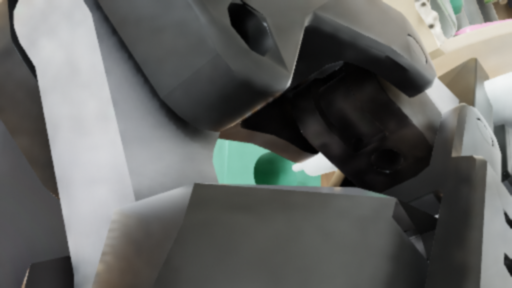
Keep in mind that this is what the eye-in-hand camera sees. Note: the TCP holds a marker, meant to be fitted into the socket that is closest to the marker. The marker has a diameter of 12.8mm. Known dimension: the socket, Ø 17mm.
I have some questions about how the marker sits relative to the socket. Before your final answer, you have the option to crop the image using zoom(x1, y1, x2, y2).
zoom(240, 120, 340, 220)
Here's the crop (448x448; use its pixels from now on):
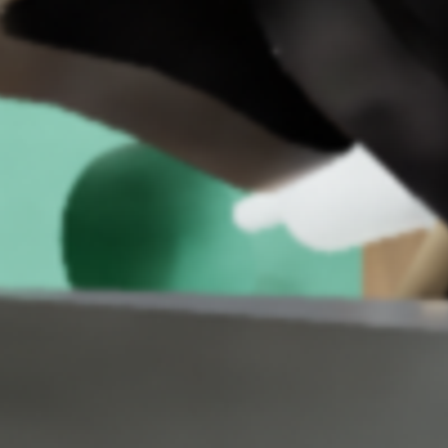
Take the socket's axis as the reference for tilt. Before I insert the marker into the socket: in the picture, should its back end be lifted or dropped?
Lifted
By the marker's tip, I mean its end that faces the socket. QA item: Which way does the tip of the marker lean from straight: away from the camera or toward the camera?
The tip leans 3° away from the camera.
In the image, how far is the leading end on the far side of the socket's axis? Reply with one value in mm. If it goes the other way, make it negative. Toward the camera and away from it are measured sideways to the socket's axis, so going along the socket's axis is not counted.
+3.9
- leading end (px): (240, 217)
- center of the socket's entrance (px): (159, 253)
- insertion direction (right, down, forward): [-0.52, 0.28, 0.80]
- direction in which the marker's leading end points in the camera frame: [-0.51, 0.21, 0.83]
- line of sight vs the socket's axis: 37°
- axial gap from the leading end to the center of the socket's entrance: 5.4 mm
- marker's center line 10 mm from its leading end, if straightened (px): (323, 181)
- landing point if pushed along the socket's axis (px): (198, 236)
